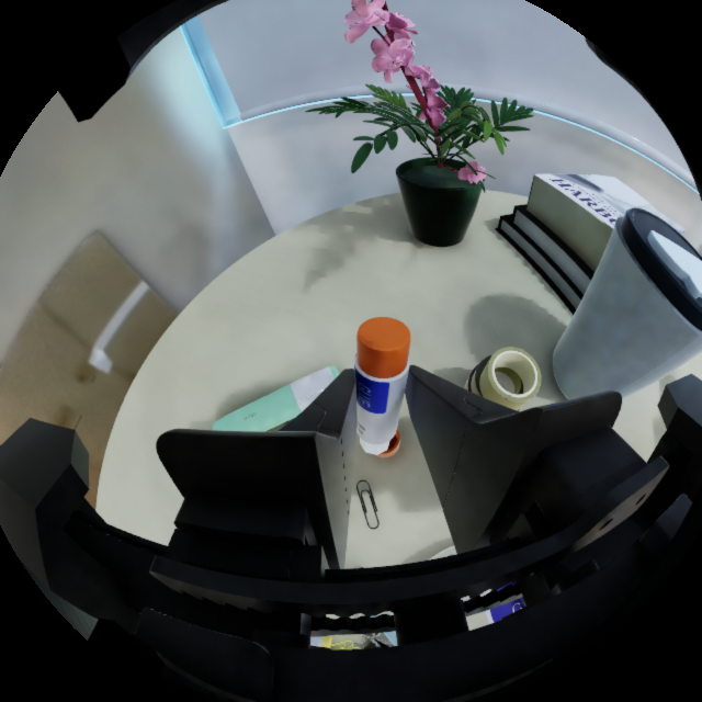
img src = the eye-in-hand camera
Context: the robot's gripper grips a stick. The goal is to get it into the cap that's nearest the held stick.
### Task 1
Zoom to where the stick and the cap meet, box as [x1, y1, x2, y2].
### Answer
[300, 390, 410, 500]
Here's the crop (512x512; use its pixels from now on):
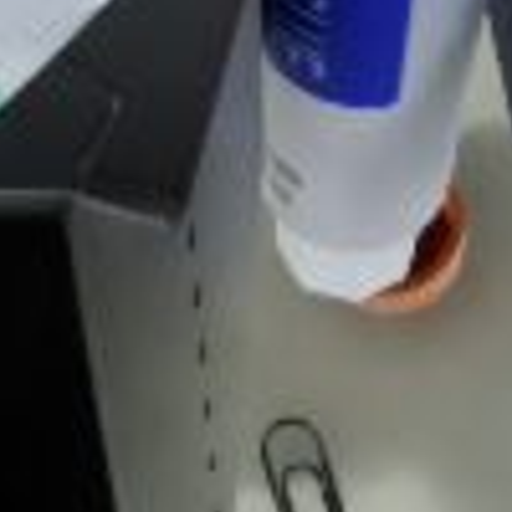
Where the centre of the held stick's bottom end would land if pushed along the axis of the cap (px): (359, 265)
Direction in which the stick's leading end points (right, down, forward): [0.03, 0.72, 0.69]
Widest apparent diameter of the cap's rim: 138 px
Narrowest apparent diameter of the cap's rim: 131 px
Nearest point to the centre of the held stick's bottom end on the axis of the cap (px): (375, 184)
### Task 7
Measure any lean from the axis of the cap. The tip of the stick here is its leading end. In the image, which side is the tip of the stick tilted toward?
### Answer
Left
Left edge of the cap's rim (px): (316, 221)
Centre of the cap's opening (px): (384, 218)
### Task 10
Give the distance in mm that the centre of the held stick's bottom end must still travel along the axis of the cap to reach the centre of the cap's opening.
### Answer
Unclear when looking along the axis: probably 12 to 31 mm. A side view would help.
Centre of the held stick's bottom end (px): (347, 237)
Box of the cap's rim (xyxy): [317, 152, 453, 284]
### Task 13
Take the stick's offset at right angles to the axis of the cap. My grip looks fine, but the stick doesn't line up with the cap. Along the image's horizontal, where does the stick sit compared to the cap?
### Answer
To the left of it.
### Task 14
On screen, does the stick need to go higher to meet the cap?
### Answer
Yes
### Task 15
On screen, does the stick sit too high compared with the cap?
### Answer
No
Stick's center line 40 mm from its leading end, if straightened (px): (309, 151)
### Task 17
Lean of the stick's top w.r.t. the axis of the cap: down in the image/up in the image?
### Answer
Up
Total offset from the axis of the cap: 7.3 mm
